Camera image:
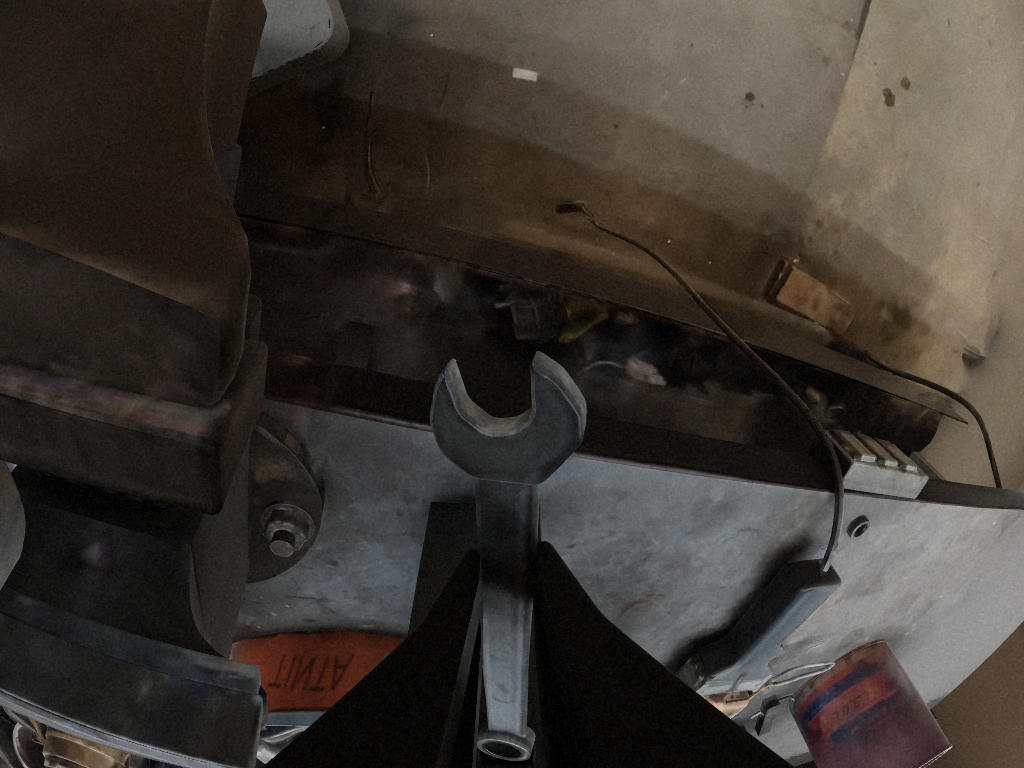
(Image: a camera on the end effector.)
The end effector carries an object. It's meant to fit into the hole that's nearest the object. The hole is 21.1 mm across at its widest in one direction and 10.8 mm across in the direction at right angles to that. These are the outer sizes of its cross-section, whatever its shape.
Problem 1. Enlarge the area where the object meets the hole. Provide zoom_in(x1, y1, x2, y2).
zoom_in(450, 658, 560, 768)
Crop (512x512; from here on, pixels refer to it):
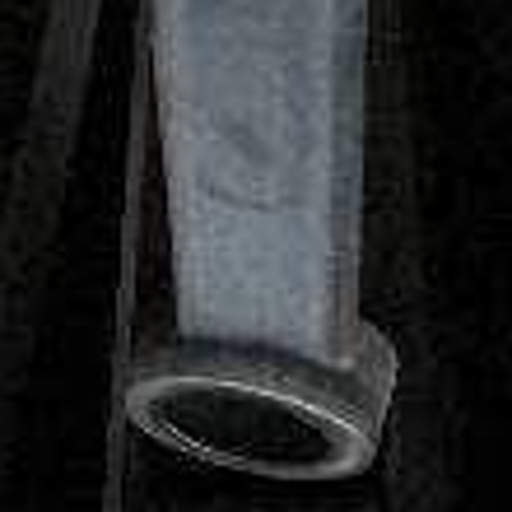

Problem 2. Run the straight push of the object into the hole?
Not yet. Roll the object 13° counterclockwise, as seen from its back end. Then guide it straight in.

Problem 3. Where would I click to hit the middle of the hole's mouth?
(263, 438)

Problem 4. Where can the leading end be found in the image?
(259, 425)

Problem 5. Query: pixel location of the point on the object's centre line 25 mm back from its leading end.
(260, 305)

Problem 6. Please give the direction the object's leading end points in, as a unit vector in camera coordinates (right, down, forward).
[-0.01, 0.87, 0.50]

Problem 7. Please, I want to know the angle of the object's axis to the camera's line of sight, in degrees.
21

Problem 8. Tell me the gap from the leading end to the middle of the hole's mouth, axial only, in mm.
3

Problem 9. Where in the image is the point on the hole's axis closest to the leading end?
(263, 423)

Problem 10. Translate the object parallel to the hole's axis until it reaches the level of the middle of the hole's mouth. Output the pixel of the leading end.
(260, 439)

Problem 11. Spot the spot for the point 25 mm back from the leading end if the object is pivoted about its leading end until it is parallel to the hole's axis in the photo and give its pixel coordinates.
(259, 307)
